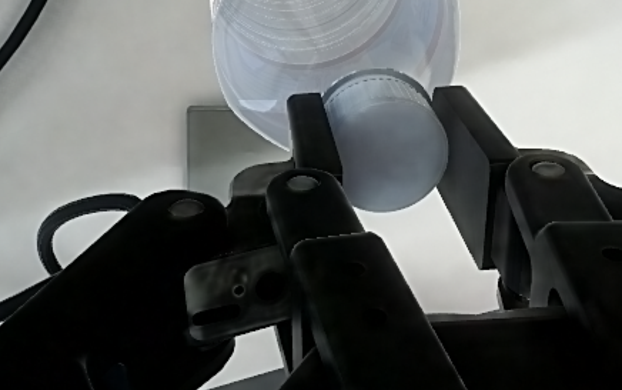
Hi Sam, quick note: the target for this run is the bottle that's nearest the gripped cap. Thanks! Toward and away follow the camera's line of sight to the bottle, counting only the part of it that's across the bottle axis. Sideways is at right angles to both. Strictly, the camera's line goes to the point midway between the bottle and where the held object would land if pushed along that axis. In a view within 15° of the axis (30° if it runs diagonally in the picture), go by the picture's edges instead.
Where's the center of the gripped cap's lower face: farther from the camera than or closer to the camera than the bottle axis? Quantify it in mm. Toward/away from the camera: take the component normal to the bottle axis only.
Farther, 1.7 mm

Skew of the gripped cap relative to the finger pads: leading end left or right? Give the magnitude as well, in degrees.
0°

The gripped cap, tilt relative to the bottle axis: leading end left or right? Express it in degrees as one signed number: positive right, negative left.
0

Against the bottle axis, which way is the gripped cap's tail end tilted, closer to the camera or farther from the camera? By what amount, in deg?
Closer, 6°

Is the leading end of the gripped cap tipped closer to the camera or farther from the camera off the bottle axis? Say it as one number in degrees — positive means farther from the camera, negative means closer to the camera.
6

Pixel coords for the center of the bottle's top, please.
(362, 101)

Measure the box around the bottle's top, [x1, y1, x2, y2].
[311, 53, 414, 146]

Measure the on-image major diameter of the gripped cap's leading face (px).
127 px

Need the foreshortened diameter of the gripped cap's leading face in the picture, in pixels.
114 px

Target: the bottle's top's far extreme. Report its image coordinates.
(380, 142)

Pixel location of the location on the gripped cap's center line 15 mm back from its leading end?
(385, 155)

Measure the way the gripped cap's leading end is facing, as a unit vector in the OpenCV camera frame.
[-0.04, -0.36, 0.93]

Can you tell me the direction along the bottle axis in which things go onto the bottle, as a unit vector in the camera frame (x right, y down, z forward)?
[-0.09, -0.44, 0.89]

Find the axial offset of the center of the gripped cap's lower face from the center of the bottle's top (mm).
8.5 mm

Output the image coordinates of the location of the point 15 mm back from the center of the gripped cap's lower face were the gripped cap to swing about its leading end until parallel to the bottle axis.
(388, 161)

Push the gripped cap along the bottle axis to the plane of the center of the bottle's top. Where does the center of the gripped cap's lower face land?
(364, 107)
